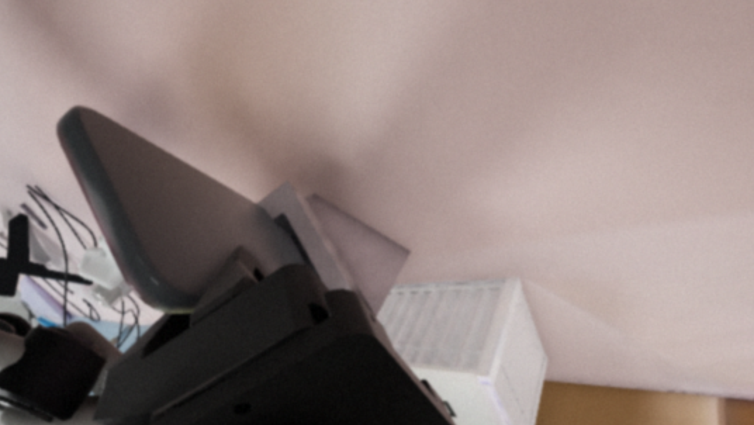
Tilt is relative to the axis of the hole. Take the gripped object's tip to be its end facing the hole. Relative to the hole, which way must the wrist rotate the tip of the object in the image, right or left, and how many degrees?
Right, 4 degrees
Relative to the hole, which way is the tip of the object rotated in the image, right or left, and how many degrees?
Left, 4 degrees
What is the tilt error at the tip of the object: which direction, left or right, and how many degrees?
Left, 4°
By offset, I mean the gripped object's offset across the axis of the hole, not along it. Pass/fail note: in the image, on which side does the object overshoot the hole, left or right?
Left
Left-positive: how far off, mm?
6.8 mm
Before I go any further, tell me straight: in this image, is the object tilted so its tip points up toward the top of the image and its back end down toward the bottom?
Yes
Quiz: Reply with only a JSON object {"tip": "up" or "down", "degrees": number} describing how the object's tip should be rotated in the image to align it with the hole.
{"tip": "down", "degrees": 10}
